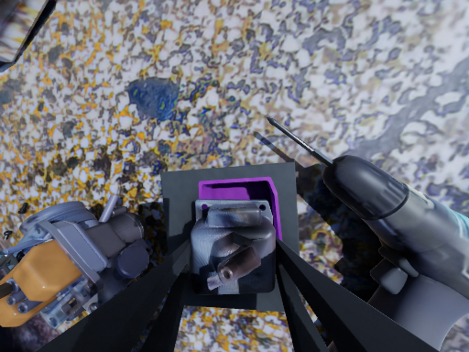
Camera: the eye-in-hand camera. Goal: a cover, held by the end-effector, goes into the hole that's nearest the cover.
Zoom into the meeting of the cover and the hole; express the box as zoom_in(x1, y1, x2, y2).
zoom_in(170, 140, 370, 340)
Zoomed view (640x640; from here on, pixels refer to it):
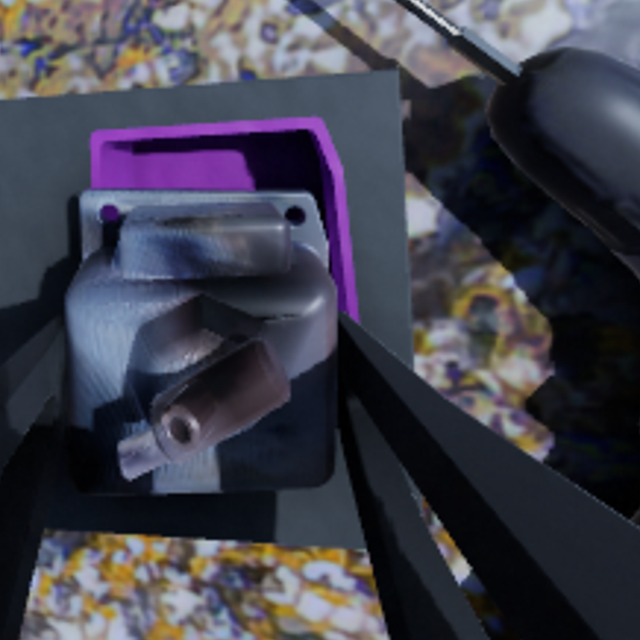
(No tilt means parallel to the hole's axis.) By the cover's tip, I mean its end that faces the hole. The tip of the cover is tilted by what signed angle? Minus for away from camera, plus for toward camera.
-2.4°
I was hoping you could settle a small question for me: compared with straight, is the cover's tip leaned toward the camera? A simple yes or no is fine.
No
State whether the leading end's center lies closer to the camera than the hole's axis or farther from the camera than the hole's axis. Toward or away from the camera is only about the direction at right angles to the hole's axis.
farther
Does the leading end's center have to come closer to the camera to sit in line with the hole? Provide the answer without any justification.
yes
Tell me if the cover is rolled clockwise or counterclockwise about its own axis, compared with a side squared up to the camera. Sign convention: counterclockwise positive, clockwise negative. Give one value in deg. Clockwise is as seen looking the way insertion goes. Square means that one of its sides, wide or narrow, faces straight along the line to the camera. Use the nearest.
-1.8
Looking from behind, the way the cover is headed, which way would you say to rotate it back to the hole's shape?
Counterclockwise.
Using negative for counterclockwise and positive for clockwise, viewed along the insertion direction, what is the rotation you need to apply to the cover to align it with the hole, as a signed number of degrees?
-5.1°
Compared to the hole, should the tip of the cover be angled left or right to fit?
Right.
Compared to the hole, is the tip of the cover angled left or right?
Left.
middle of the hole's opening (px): (223, 271)
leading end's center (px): (205, 327)
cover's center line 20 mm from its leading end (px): (206, 379)
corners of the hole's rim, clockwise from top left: (95, 141), (339, 126), (356, 407), (117, 401)
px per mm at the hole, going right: 4.0
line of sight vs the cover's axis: 27.9 degrees
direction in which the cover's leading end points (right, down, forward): [-0.01, -0.05, 1.00]
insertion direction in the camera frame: [0.14, -0.06, 0.99]
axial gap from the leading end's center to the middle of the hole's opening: 5.8 mm
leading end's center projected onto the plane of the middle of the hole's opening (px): (208, 315)
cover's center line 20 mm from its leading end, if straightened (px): (191, 380)
